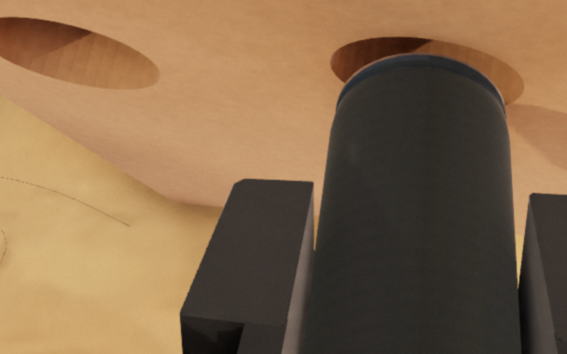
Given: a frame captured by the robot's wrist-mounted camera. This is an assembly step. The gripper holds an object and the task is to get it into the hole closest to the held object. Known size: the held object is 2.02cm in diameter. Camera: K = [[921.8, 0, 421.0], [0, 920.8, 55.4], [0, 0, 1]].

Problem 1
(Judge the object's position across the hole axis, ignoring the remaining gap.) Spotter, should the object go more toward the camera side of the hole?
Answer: No
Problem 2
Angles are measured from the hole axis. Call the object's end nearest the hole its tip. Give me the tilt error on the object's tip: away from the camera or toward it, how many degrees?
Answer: Away from the camera, 24°
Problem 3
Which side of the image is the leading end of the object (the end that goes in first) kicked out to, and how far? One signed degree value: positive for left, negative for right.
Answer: 4°
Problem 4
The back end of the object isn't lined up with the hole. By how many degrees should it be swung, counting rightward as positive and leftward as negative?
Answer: -4°
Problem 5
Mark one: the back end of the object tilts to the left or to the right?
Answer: right
